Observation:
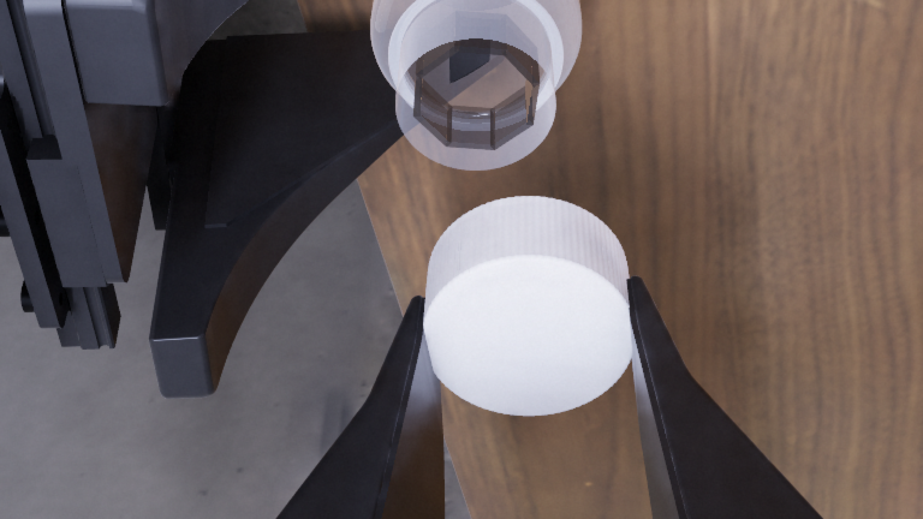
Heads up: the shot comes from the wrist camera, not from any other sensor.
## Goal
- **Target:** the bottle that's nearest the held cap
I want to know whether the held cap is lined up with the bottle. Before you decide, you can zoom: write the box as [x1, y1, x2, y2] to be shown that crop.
[210, 0, 720, 510]
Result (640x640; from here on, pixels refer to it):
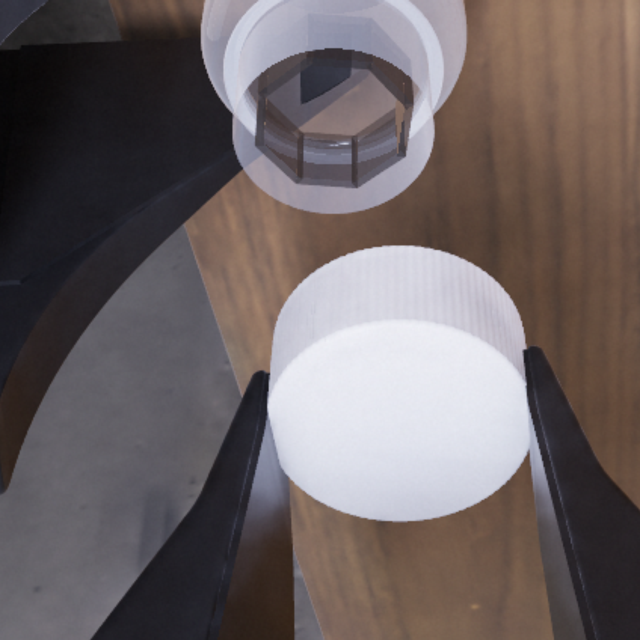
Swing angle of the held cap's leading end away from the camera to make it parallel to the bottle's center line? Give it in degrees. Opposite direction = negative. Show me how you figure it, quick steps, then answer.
If it were straight, the held cap would be seen about 45° from end-on
It's seen about 38° from end-on
Its back end leans 45 - 38 = 7° closer to the camera, so its leading end points farther from the camera
=> -7
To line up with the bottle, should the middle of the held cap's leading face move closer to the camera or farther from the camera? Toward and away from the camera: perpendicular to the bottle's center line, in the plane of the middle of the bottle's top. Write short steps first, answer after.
Leading end at (398, 348), bottle at (333, 125)
Gap along the axis ≈ 34.9 mm
Pushed straight on, it lands at (390, 200)
Its miss has a component of 76.1 px farther from the camera
Scale that way ≈ 4.92 px/mm
Offset = 76.1 / 4.92 = 15.5 mm
=> closer
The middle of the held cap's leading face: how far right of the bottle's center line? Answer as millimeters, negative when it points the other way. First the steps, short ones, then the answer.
Leading end at (398, 348), bottle at (333, 125)
Gap along the axis ≈ 34.9 mm
Pushed straight on, it lands at (390, 200)
Its miss has a component of 54.1 px right
Scale that way ≈ 6.15 px/mm
Offset = 54.1 / 6.15 = 8.8 mm
=> 8.8
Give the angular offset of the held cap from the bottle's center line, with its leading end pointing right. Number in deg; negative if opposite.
1
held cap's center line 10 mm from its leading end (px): (399, 392)
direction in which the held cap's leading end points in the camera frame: [0.04, -0.61, 0.79]
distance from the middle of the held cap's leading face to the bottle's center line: 17.8 mm
